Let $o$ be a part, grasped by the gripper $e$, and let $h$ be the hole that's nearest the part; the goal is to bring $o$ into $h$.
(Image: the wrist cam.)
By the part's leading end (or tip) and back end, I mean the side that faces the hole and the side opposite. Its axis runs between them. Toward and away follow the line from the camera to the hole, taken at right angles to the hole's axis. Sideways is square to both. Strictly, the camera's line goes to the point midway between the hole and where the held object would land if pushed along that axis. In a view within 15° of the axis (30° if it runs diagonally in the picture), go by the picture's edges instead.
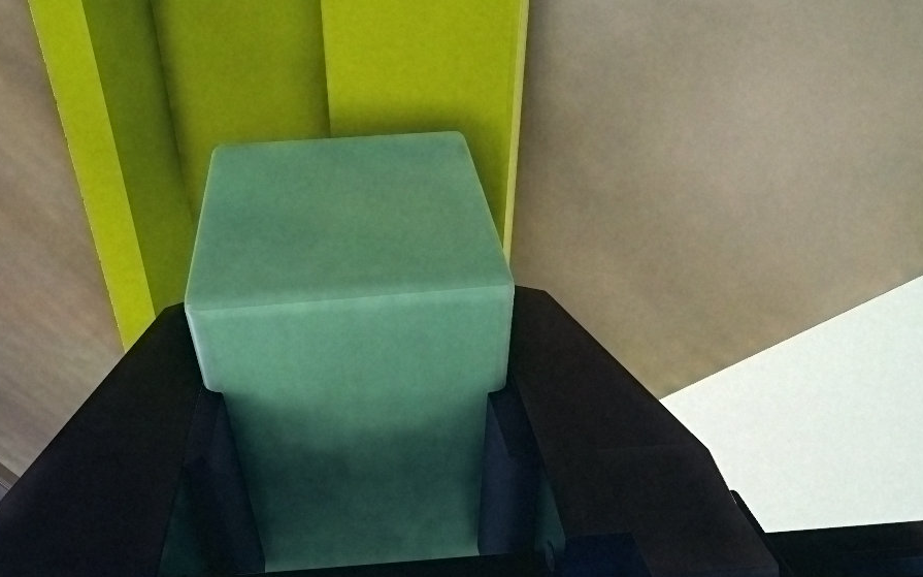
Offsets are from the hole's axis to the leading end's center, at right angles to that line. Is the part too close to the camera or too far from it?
Too far
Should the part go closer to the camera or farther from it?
Closer
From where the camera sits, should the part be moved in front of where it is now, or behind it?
in front
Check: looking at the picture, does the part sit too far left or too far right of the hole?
Too far right
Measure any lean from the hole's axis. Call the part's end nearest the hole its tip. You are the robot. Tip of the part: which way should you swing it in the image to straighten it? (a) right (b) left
a
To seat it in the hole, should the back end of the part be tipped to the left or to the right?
left
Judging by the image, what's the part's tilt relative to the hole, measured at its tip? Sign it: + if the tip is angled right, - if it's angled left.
-16°
